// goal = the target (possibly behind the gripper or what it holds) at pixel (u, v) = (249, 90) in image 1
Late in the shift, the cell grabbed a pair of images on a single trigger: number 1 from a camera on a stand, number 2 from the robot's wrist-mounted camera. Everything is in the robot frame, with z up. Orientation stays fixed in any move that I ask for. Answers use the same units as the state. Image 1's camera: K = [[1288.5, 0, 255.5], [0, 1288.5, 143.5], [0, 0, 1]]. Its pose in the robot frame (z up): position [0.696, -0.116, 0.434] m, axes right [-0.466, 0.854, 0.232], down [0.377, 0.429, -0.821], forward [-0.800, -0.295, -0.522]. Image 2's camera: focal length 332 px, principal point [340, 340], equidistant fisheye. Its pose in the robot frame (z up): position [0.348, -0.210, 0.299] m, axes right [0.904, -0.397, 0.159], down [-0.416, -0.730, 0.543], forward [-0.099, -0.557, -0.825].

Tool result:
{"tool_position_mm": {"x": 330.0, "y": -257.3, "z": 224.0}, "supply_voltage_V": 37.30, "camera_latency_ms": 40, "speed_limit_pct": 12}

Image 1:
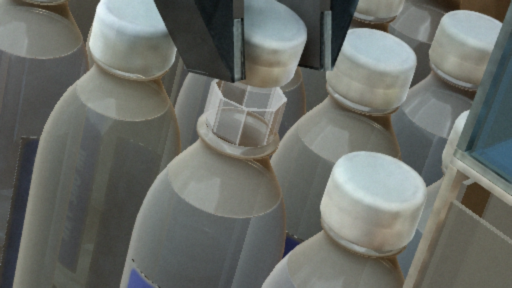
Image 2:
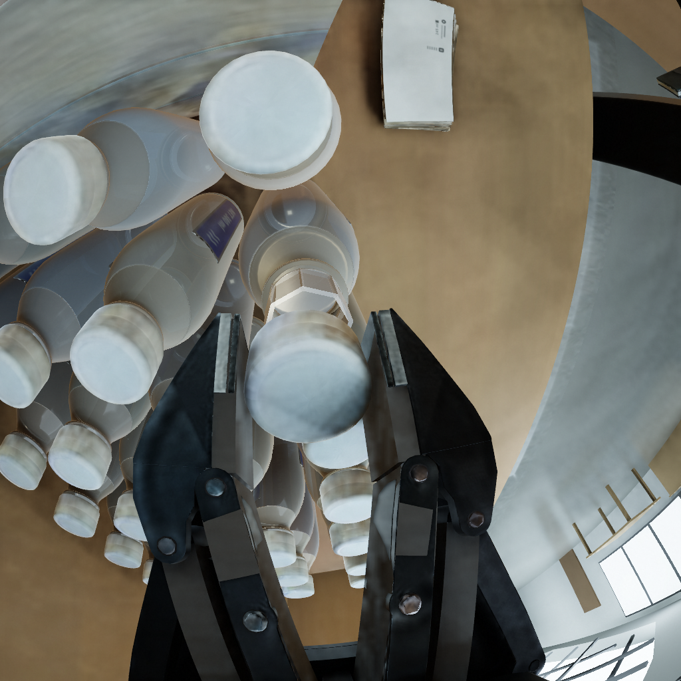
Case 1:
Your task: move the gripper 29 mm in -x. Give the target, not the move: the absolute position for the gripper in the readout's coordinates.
{"x": 301.0, "y": -257.3, "z": 224.0}
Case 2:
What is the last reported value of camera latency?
40 ms
